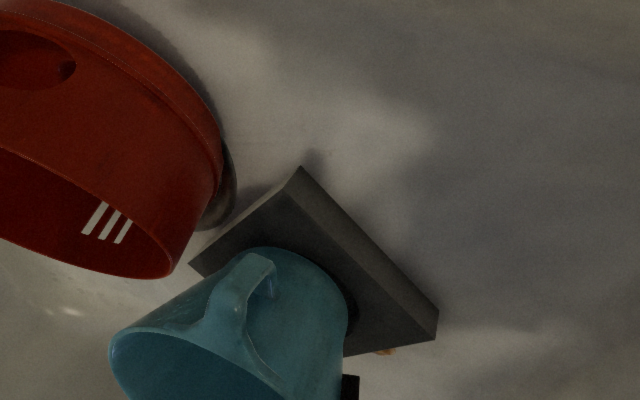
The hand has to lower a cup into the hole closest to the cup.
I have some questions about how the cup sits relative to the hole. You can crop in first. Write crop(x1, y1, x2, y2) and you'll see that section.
crop(140, 110, 430, 400)
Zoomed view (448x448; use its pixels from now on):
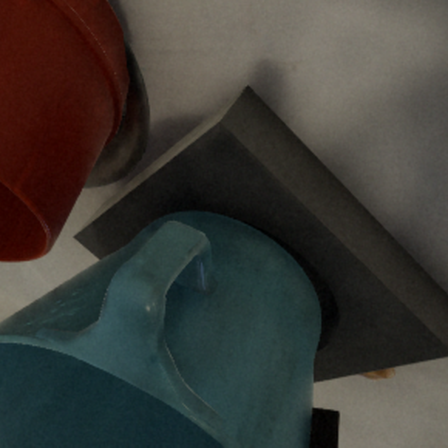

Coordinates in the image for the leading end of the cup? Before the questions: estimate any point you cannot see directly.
(227, 287)

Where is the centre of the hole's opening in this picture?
(238, 290)

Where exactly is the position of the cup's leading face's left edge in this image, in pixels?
(143, 238)

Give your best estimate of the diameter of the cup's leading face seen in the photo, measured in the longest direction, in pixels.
197 px

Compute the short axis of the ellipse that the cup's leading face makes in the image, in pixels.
123 px

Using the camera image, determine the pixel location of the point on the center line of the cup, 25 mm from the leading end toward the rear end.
(192, 346)

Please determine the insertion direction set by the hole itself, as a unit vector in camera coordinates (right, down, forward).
[0.36, -0.58, 0.73]

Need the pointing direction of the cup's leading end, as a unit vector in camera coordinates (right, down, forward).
[0.35, -0.50, 0.79]

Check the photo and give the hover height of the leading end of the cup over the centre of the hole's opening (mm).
4.3 mm

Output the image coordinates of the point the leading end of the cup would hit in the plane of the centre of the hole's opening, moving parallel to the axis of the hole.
(232, 277)

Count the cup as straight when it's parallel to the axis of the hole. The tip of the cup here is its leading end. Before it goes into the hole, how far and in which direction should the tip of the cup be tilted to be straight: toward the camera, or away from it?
6° toward the camera

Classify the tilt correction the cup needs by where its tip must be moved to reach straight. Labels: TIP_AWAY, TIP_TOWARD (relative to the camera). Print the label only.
TIP_TOWARD

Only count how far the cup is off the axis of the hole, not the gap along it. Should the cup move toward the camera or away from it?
away

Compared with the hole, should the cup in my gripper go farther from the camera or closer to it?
It should go farther from the camera.
